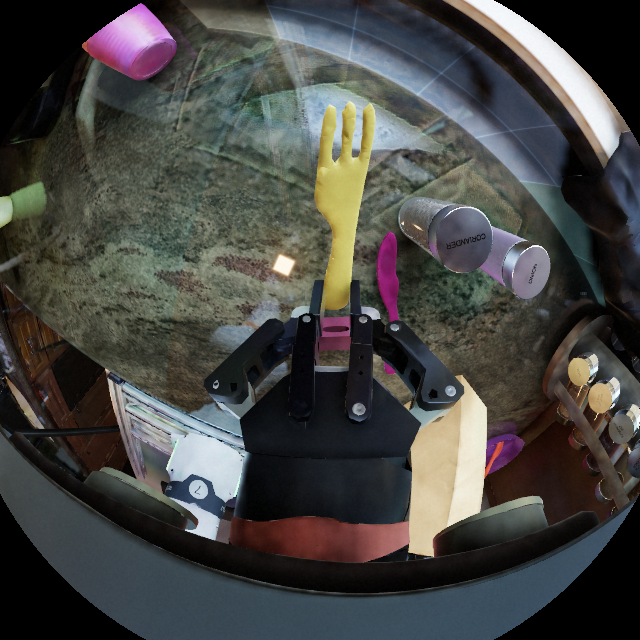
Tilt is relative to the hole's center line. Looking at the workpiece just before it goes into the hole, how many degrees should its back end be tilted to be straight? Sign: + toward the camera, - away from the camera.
-2°
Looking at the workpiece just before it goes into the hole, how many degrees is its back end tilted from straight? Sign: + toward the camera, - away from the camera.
+2°
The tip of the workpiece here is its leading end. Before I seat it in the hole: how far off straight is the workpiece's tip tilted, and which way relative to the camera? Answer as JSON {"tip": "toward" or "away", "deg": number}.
{"tip": "away", "deg": 2}
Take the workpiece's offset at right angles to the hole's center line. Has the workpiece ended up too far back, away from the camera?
Yes
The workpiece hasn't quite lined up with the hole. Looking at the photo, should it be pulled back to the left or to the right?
It should be pulled back to the right.
